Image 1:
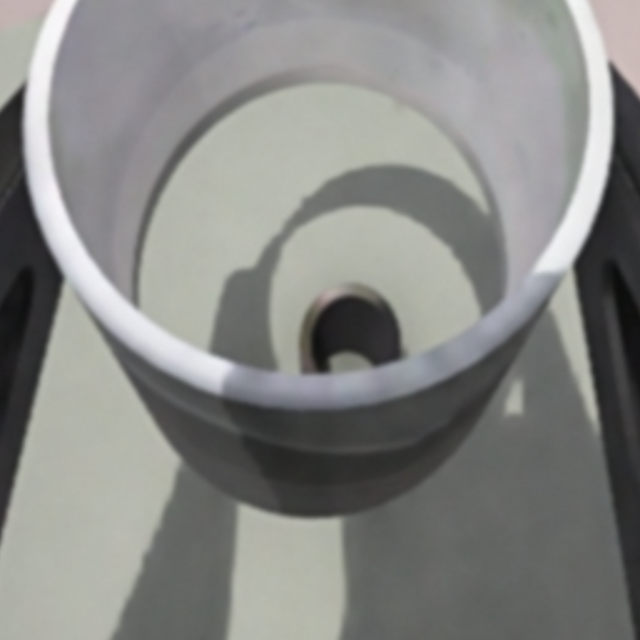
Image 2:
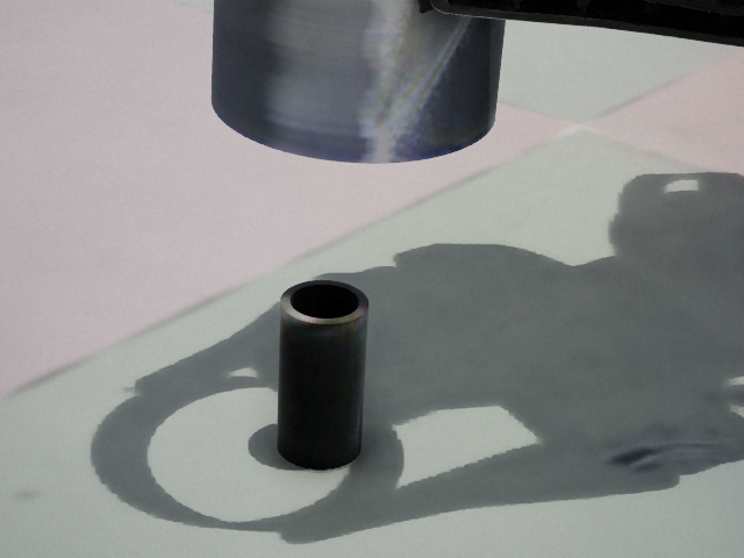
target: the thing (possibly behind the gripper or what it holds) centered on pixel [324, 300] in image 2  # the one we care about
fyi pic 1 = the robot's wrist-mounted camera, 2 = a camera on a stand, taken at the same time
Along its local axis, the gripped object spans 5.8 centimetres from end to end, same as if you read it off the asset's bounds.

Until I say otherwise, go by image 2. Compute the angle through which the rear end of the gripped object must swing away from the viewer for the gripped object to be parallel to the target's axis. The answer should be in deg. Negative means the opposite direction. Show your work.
If it were straight, the gripped object would be seen about 67° from end-on
It's seen about 68° from end-on
Its rear end leans 68 - 67 = 1° away from the viewer, so its leading end points toward the viewer
=> -1
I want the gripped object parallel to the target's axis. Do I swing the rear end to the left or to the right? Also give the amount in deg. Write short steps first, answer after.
Leading end at [353, 105]
10 mm back along its center line: [356, 55]
If it were straight, that would be at [356, 56]
The difference has a component of 1.0 px to the right
At about 5.34 px/mm, that's 1.0 / 5.34 = 0.2 mm
Its rear end leans asin(0.2 / 10) = 1° that way, so its leading end points to the left
=> 1° left
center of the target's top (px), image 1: [350, 340]
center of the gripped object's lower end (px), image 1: [322, 257]
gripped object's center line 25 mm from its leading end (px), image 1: [322, 187]
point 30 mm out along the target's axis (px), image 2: [330, 166]
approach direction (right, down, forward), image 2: [-0.05, 0.87, 0.48]
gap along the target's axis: 44.6 mm
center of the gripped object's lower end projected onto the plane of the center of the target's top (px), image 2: [343, 309]
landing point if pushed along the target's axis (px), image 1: [322, 351]
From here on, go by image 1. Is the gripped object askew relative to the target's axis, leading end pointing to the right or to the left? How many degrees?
0°
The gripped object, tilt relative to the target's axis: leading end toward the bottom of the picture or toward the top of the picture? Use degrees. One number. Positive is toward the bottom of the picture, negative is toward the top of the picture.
-1
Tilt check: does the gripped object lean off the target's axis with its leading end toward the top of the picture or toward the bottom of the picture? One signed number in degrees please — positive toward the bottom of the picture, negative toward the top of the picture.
-1
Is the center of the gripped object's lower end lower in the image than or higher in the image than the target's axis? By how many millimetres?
1.7 mm lower
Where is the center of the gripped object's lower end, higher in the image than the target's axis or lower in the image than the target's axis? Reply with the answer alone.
lower
